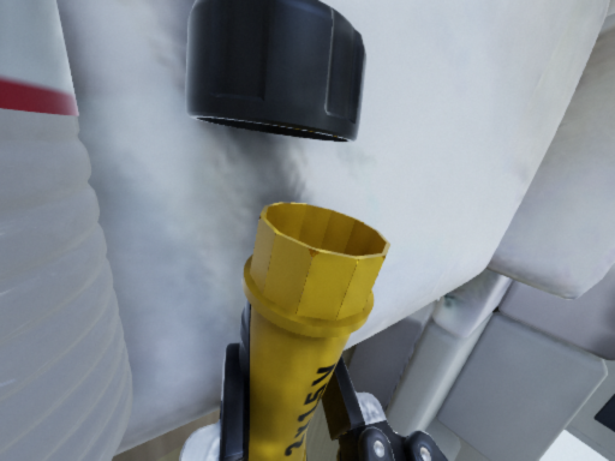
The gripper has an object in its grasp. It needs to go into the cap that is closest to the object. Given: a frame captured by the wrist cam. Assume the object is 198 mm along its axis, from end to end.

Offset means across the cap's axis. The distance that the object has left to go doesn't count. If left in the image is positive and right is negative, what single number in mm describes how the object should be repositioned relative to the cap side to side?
+20.2 mm
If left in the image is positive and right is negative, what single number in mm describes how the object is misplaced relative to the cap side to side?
-20.2 mm
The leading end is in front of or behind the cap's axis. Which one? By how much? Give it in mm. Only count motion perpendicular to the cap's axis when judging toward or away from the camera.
Hard to tell from this view: probably between 13.0 mm in front and 1.0 mm in front. A closer look or another angle would help.
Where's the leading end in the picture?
(325, 224)
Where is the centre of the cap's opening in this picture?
(276, 131)
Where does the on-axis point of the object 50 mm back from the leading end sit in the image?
(294, 329)
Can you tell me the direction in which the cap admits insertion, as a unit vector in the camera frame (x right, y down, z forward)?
[0.13, -0.93, -0.35]
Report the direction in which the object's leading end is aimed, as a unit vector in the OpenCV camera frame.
[0.24, -0.90, -0.36]
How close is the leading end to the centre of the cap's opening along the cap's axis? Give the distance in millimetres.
27.7 mm
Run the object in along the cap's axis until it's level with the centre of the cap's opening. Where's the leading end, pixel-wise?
(340, 139)
